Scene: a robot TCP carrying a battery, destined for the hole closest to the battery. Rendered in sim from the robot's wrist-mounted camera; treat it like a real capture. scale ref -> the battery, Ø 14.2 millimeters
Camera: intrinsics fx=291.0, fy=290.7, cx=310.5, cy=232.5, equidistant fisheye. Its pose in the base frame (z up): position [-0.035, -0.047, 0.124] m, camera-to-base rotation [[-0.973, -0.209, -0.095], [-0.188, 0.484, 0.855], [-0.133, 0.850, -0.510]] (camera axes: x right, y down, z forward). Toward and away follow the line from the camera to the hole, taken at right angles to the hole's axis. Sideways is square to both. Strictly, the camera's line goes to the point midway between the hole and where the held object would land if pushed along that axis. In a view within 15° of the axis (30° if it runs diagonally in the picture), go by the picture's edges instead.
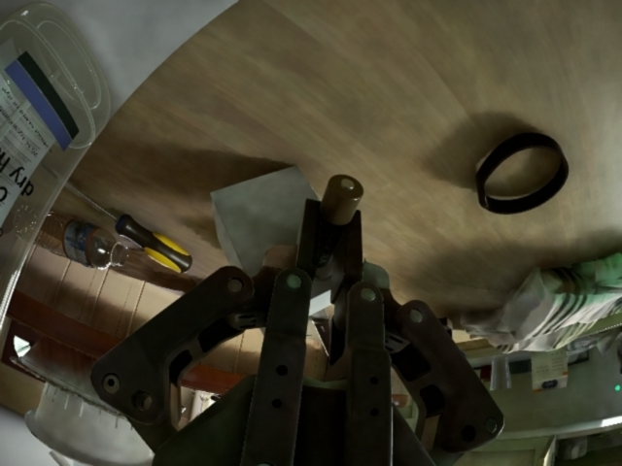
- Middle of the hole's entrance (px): [319, 263]
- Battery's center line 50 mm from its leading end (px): [347, 183]
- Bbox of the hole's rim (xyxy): [304, 249, 335, 278]
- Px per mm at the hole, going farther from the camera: 1.8
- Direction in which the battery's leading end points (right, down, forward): [-0.22, 0.61, 0.76]
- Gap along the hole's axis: 1.5 mm
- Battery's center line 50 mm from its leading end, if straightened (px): [345, 199]
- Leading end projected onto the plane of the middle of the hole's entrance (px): [316, 258]
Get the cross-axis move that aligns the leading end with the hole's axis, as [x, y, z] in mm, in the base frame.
[-2.2, 0.0, 2.6]
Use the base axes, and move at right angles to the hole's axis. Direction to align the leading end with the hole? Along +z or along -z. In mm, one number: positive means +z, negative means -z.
2.6
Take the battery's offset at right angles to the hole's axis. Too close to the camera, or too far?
Too far.
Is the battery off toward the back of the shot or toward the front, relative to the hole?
Toward the back
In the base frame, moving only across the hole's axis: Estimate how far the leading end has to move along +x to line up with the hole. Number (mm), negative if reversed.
-2.2
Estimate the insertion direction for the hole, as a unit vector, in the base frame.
[0.00, 1.00, 0.00]
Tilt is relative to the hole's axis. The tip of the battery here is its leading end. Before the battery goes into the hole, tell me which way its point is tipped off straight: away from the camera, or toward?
Toward
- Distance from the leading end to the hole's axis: 3.4 mm
